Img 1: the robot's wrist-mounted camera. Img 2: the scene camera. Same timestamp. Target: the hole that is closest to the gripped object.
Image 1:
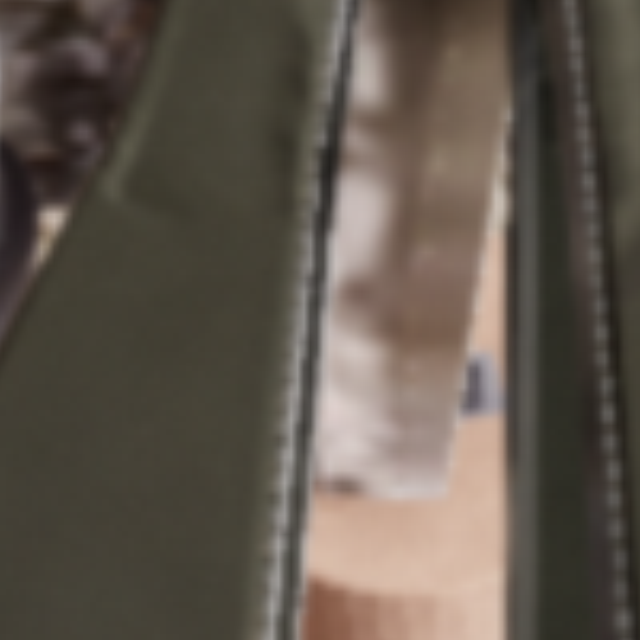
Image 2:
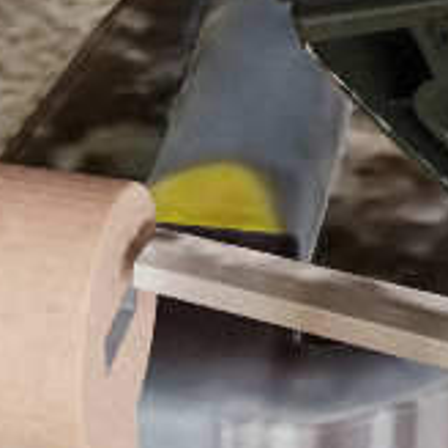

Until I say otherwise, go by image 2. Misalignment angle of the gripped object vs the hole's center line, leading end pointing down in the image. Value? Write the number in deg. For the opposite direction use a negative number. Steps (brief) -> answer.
Leading end at [142, 256]
30 mm back along its center line: [356, 309]
If it were straight, that would be at [363, 287]
The difference has a component of 23.2 px down in the image
At about 7.72 px/mm, that's 23.2 / 7.72 = 3.0 mm
Its tail end leans asin(3.0 / 30) = 6° that way, so its leading end points up in the image
Answer: -6

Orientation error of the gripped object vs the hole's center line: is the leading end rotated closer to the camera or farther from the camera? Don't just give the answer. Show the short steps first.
If it were straight, the gripped object would be seen about 76° from end-on
It's seen about 73° from end-on
Its tail end leans 76 - 73 = 3° closer to the camera, so its leading end points farther from the camera
Answer: Farther

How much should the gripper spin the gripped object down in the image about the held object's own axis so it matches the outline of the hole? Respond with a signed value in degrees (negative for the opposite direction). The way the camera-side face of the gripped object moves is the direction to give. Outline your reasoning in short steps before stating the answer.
Across its leading end, its midline runs from [141, 269] to [143, 242]
Matched to the hole, that would run from [142, 267] to [142, 244]
So it's rolled about 12° up in the image
Answer: 12

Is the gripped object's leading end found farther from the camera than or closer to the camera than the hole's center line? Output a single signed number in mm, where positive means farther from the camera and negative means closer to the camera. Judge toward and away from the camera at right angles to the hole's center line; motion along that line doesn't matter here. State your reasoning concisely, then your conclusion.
Image 2: leading end at [142, 256], hole at [121, 323]
Image 1: leading end at [383, 480], hole at [411, 395]
Let g be the gap along the axis, d the offset away from image 2's camera, and s the offset downward in image 2
s ≈ -9.2 mm
In image 2 it looks 1.5 mm out along the axis: 0.97 g + 0.24 d = 1.5
In image 1 it looks -3.0 mm across the axis (right is positive): -0.81 d + 0.59 s = -3.0
Solving: g = 2.3 mm, d = -3.0 mm
Answer: -3.0

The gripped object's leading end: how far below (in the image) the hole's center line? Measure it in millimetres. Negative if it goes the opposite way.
-9.2
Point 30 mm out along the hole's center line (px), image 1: [394, 204]
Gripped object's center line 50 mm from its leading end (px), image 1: [417, 97]
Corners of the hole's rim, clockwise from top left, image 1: [334, 382], [478, 358], [489, 409], [343, 434]
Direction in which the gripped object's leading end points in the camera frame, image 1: [-0.12, 0.58, 0.81]
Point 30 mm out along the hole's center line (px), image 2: [340, 355]
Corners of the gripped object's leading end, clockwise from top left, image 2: [157, 225], [155, 252], [126, 286], [128, 259]
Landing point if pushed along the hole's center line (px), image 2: [125, 253]
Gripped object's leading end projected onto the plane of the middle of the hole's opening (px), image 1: [385, 492]

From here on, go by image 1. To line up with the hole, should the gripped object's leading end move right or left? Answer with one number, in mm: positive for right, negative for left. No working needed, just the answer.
3.1

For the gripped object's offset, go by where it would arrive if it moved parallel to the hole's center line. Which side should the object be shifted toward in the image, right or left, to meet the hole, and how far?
Right, 3.1 mm

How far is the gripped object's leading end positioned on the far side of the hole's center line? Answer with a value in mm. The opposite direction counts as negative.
-9.1

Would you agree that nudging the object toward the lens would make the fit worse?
Yes

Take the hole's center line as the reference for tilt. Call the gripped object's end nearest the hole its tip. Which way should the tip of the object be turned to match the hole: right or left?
Right

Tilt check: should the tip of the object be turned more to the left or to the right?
right
